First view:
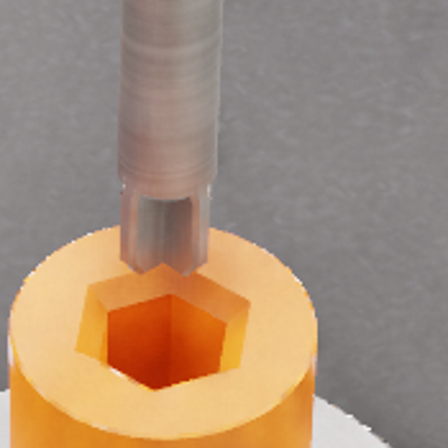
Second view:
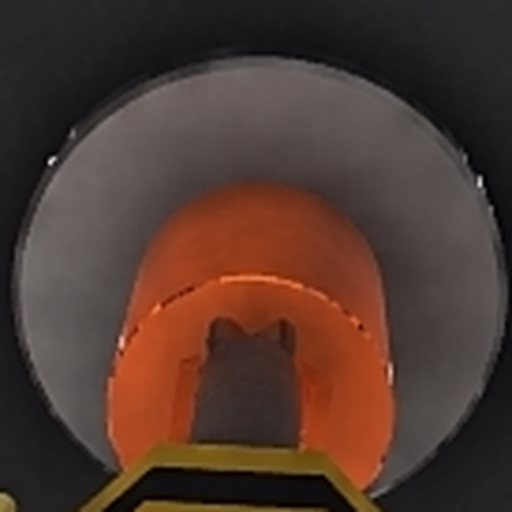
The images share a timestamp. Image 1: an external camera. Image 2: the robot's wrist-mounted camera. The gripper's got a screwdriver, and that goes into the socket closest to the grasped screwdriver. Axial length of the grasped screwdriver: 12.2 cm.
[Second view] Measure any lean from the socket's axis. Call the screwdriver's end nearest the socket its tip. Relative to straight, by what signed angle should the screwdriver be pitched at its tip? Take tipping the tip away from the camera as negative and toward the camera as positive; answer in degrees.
+6°

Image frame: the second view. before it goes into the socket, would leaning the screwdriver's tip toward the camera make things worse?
no

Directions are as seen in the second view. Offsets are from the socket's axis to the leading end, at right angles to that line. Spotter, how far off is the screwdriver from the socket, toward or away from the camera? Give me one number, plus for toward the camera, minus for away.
+7 mm
